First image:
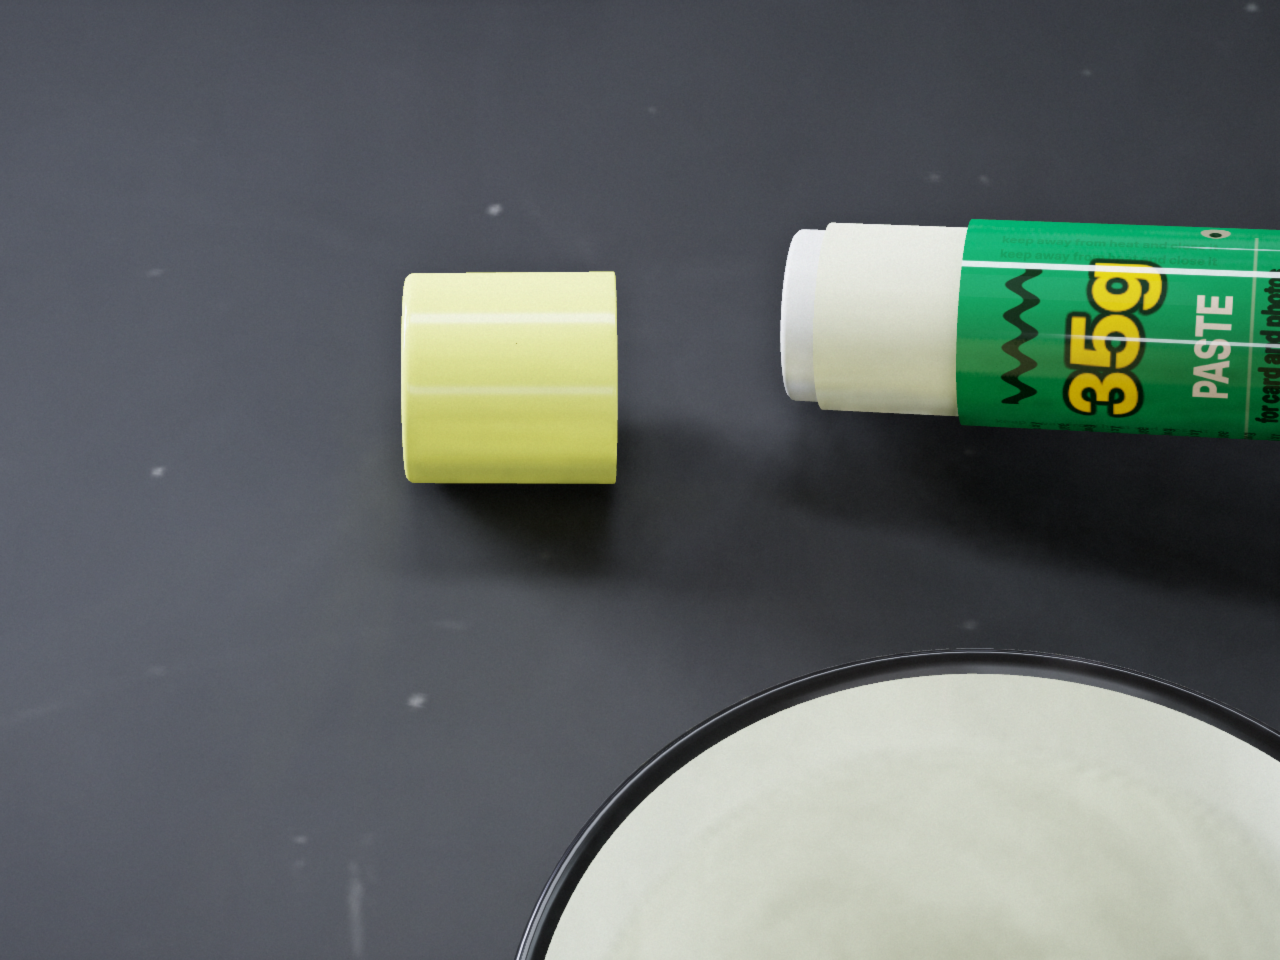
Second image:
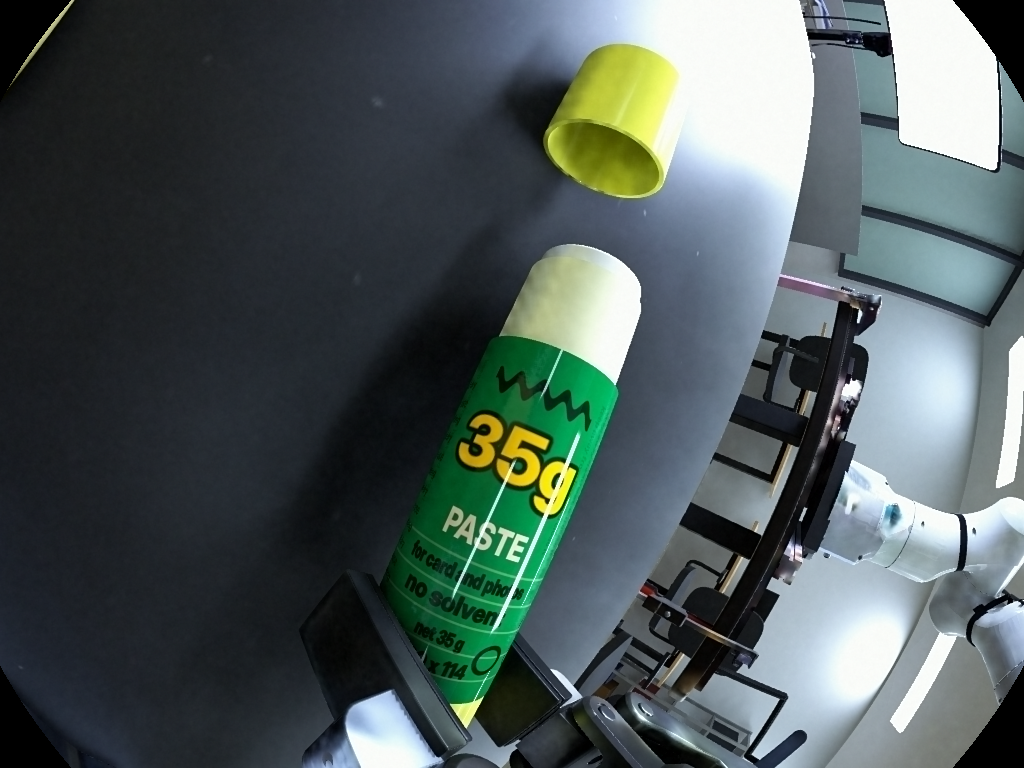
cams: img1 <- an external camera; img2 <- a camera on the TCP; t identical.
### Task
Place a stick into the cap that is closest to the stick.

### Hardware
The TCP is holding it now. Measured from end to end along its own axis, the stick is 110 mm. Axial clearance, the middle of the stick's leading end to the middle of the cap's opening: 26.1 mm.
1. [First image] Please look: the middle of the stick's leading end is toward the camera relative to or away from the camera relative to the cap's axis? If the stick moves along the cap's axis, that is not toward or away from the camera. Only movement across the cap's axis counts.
Away

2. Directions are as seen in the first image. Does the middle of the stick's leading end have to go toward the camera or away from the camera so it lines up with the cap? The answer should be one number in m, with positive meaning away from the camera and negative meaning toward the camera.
-0.007

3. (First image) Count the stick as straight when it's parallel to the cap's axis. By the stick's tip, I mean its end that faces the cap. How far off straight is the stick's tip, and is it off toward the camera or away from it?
14°, away from the camera

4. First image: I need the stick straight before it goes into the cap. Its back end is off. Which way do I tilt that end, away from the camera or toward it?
Away from the camera.

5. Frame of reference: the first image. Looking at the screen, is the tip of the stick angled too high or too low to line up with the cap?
Too high

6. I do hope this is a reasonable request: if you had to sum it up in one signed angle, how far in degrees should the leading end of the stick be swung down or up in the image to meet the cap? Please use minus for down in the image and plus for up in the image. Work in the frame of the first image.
-3°
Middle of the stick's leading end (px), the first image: (793,314)
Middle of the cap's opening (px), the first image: (614,377)
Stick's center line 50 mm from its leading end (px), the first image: (1142,329)
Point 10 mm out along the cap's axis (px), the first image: (685,377)
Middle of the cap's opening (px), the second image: (602,161)
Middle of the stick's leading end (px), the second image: (591,277)
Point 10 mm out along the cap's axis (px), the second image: (588,194)
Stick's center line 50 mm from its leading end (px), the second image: (505,480)
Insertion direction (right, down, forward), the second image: [0.39, -0.92, -0.01]
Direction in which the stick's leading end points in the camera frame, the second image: [0.40, -0.89, 0.23]
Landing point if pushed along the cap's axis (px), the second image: (626,189)
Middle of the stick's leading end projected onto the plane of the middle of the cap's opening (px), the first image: (613,315)
